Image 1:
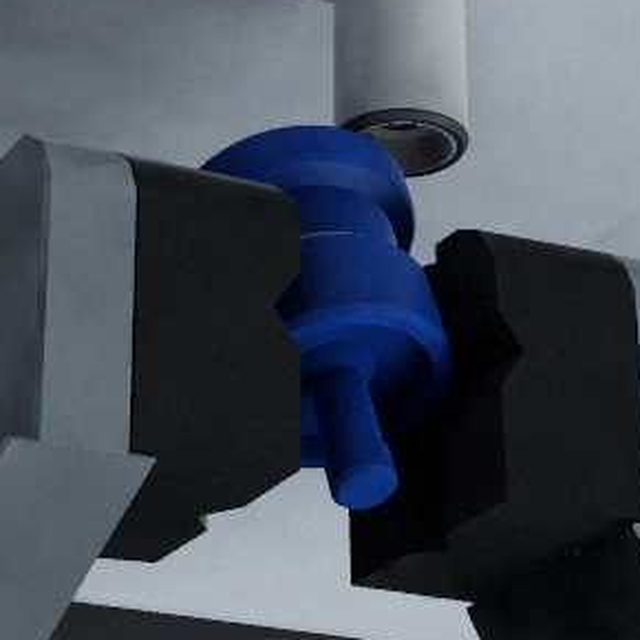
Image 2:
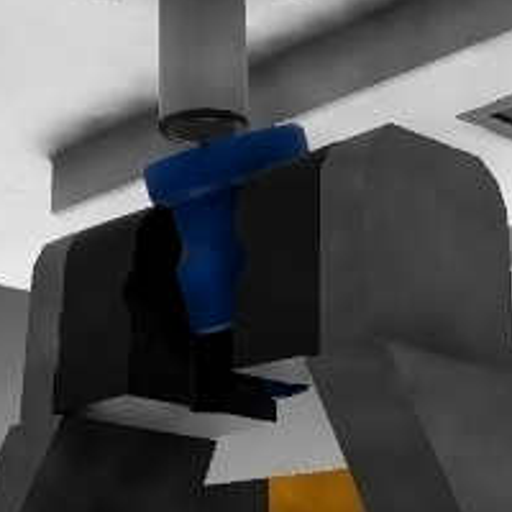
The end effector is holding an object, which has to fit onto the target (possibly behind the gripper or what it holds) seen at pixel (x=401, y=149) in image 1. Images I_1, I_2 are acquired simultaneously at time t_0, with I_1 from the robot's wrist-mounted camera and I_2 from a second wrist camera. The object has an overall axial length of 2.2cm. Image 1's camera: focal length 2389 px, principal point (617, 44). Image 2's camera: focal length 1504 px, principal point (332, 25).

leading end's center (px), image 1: (288, 209)
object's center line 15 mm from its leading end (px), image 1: (338, 393)
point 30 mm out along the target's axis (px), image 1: (407, 628)
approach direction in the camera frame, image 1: [-0.06, -0.86, 0.51]
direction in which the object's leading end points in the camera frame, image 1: [-0.29, -0.64, 0.72]
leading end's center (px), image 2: (222, 145)
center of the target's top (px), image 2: (203, 131)
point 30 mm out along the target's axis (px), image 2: (207, 464)
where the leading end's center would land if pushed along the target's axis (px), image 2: (221, 103)
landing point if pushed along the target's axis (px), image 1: (288, 150)

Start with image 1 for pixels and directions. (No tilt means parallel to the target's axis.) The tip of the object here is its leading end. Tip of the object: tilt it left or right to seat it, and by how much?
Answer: Right by 12°

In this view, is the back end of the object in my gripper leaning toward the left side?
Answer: No

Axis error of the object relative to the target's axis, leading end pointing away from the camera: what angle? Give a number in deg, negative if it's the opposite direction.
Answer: 19

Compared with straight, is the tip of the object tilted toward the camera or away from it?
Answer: The tip is tilted 19° away from the camera.
